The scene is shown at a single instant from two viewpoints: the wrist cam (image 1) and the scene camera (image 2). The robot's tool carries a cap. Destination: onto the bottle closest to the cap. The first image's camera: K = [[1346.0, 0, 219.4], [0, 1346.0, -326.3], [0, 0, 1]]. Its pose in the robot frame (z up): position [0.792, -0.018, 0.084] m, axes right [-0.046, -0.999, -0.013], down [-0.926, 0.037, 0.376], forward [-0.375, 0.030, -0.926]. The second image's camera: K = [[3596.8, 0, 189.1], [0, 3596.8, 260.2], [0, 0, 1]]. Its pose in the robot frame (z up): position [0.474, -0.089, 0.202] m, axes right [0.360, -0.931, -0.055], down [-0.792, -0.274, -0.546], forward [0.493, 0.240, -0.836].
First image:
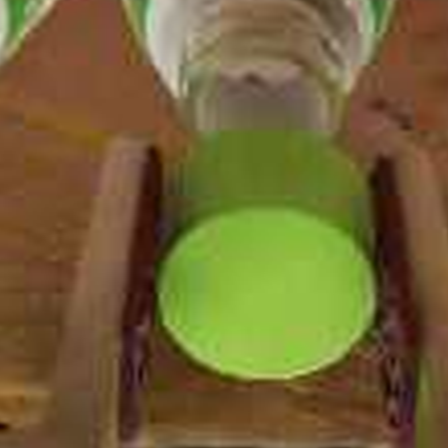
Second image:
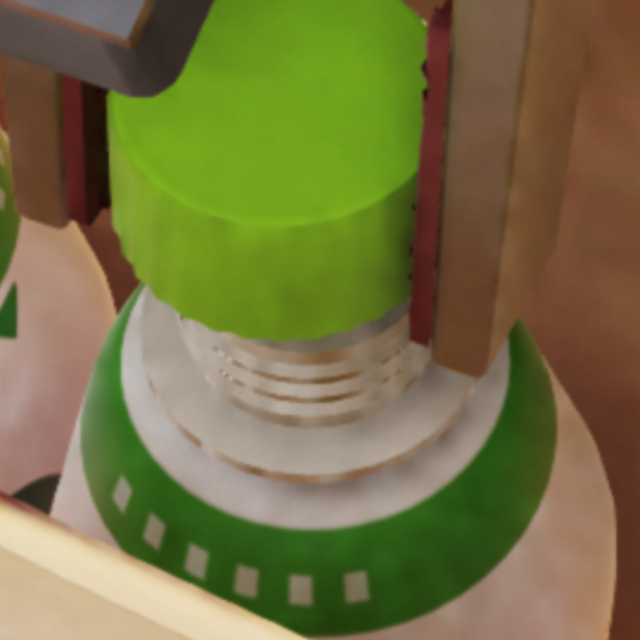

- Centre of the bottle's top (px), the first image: [261, 111]
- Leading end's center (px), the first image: [264, 212]
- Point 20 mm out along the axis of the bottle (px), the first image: [263, 206]
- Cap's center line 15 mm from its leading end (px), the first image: [266, 289]
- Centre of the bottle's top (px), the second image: [309, 242]
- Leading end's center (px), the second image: [283, 200]
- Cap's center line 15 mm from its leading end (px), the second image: [280, 97]
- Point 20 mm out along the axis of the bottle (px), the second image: [303, 121]
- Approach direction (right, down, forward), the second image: [0.05, 0.55, 0.84]
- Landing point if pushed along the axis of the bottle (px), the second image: [288, 290]
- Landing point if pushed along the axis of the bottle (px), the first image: [263, 140]
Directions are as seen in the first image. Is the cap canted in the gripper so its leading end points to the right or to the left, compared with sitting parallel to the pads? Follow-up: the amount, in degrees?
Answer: Left, 1 deg
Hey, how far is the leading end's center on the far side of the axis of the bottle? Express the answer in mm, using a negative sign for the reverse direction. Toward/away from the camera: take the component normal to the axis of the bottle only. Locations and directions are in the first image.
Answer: 5.7
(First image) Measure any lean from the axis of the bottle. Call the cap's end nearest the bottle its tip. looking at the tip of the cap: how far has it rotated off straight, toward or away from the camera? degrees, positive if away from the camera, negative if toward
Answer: +3°
